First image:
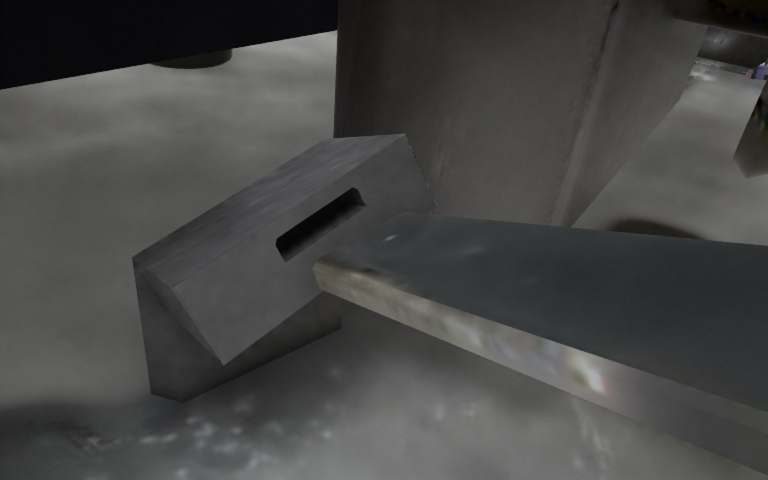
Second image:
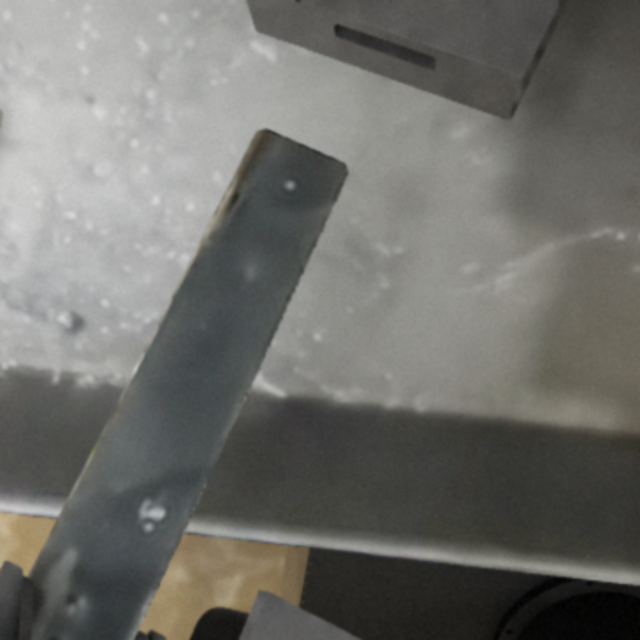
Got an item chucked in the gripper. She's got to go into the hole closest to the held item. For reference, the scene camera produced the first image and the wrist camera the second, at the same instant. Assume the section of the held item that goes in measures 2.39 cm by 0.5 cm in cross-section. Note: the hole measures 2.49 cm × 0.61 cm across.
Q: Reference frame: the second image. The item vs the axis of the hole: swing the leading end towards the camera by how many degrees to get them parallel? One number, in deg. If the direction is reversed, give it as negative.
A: 1
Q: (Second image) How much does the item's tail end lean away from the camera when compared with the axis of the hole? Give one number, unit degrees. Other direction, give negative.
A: -1
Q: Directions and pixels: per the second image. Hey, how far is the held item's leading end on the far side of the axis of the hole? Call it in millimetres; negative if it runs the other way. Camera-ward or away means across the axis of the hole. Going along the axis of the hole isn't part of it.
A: 0.3
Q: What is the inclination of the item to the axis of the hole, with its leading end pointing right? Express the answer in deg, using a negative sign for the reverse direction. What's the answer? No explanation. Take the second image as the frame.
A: -1
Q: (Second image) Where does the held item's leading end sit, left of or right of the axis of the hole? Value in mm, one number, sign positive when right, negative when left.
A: -6.2
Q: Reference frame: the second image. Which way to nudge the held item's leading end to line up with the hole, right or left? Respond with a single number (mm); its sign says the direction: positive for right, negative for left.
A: 6.2
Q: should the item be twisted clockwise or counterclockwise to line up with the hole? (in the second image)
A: counterclockwise
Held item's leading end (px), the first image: (360, 247)
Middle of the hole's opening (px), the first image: (321, 223)
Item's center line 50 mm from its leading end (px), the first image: (570, 292)
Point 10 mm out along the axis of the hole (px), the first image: (341, 227)
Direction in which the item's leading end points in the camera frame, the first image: [-0.54, -0.10, 0.84]
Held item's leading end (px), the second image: (304, 146)
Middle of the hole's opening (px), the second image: (384, 46)
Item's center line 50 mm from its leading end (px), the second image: (209, 345)
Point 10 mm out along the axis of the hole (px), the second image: (365, 85)
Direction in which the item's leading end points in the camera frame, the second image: [0.43, -0.90, 0.07]
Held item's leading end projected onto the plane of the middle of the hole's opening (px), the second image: (359, 35)
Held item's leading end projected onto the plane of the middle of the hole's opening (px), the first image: (298, 232)
